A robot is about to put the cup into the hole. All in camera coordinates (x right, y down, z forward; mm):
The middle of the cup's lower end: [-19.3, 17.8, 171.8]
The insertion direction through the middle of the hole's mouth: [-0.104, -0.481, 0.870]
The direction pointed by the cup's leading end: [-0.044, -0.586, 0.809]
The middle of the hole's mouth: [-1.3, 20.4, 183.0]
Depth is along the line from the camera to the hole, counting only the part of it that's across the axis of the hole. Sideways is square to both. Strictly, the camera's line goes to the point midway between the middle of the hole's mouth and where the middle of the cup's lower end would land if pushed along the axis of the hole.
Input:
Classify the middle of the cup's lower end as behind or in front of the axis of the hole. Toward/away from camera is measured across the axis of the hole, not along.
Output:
in front

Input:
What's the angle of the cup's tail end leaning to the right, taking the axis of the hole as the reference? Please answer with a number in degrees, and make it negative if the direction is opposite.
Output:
-4

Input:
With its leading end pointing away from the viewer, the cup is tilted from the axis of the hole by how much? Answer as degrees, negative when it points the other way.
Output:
-7

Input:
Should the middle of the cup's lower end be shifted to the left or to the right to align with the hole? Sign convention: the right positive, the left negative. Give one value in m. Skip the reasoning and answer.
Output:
0.0185
